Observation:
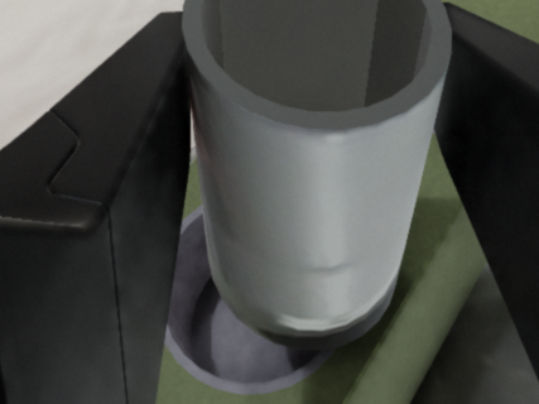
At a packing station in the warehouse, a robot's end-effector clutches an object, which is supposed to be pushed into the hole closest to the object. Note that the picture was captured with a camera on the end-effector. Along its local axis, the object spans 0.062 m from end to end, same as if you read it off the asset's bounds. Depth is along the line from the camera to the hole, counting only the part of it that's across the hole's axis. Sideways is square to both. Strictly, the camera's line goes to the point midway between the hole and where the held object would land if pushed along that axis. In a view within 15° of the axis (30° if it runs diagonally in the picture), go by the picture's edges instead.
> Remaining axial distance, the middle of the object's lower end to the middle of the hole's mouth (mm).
8 mm
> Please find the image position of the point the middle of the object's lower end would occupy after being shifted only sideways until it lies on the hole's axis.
[241, 260]
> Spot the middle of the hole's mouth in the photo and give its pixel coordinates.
[251, 280]
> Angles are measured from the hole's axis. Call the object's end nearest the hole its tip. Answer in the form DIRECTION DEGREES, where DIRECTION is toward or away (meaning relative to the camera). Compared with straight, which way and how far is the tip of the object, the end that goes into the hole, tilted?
away 5.3
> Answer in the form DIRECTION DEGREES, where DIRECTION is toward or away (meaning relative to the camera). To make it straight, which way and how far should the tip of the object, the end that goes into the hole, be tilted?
toward 5.3
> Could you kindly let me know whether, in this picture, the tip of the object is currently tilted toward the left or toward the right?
The tip is tilted toward the left.
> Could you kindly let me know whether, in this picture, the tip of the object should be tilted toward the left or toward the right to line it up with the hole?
The tip should be tilted toward the right.
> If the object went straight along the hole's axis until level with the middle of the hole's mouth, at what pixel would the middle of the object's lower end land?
[309, 272]
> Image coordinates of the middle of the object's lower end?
[301, 251]
